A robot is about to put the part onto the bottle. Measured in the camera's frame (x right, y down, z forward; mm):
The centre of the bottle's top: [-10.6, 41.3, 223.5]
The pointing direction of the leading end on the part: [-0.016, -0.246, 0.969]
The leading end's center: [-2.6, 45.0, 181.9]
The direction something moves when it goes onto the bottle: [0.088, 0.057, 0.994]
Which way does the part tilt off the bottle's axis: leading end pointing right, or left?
Left
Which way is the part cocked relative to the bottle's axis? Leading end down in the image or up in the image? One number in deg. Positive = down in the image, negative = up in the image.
-18
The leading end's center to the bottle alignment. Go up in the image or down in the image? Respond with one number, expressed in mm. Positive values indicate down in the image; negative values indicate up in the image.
-6
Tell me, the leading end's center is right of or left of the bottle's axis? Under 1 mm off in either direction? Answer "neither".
Right
